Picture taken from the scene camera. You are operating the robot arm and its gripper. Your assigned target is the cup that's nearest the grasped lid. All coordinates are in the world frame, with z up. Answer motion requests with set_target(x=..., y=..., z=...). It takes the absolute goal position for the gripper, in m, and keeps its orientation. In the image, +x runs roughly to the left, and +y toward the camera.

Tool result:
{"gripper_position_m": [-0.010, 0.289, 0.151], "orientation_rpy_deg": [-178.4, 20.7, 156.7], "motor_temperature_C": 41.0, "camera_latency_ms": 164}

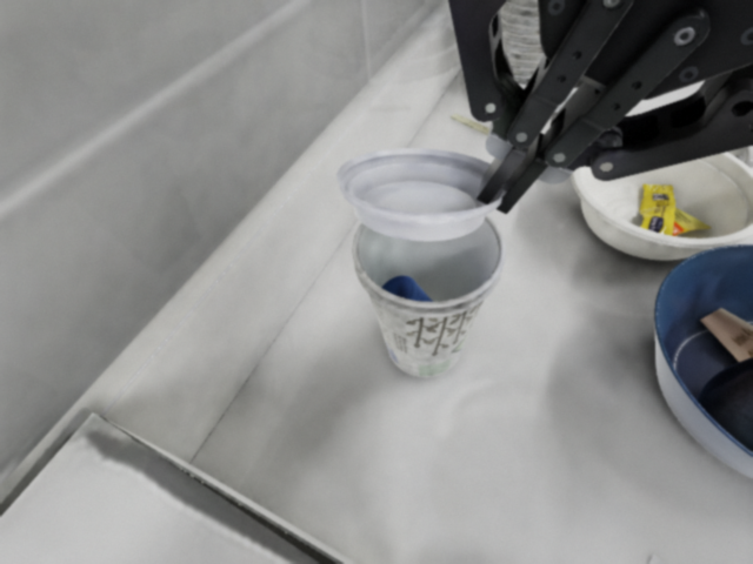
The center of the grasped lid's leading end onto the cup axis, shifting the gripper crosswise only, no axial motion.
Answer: set_target(x=-0.014, y=0.298, z=0.151)
